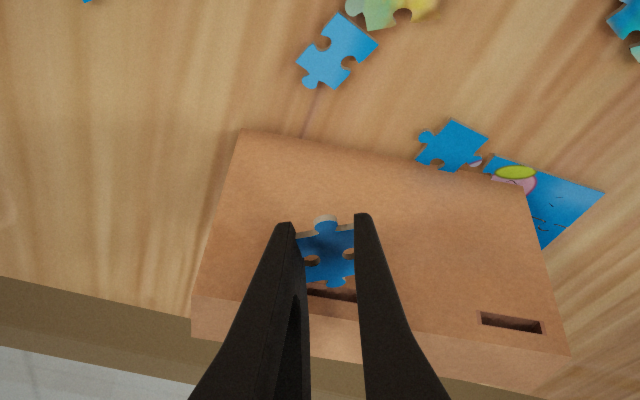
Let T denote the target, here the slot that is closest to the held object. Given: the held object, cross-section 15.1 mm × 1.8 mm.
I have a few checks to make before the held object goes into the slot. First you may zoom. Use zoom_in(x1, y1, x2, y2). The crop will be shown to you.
zoom_in(270, 190, 450, 370)
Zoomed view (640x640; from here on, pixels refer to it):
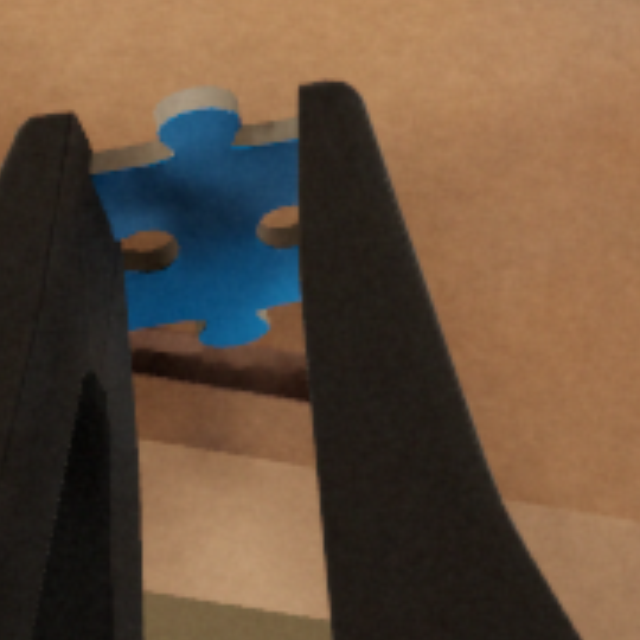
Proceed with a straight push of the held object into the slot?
No. Swing the held object's tail end 14° to the right and 10° further from the camera, pivoting on its leading end. Twist it 12° clockwise, as seen from its tail end. Then push it straight in.
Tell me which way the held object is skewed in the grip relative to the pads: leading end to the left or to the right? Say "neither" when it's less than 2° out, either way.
left
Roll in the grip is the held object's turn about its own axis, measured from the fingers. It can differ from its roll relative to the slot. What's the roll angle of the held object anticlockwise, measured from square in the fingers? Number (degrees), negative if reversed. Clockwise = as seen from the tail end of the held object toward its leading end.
7
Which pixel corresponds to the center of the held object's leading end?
(234, 335)
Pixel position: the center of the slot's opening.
(218, 363)
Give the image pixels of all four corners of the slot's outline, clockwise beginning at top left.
(107, 321), (332, 360), (331, 406), (102, 367)
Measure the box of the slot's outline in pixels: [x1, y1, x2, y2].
[102, 321, 332, 406]
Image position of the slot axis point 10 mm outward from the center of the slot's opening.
(247, 288)
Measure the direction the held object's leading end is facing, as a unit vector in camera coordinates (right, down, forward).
[0.10, 0.61, 0.79]
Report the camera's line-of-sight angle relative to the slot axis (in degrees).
34
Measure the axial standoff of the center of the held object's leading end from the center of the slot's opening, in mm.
3.9
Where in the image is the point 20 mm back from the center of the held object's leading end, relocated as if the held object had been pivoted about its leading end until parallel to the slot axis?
(297, 168)
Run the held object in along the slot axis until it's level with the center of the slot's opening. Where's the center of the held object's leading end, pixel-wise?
(223, 364)
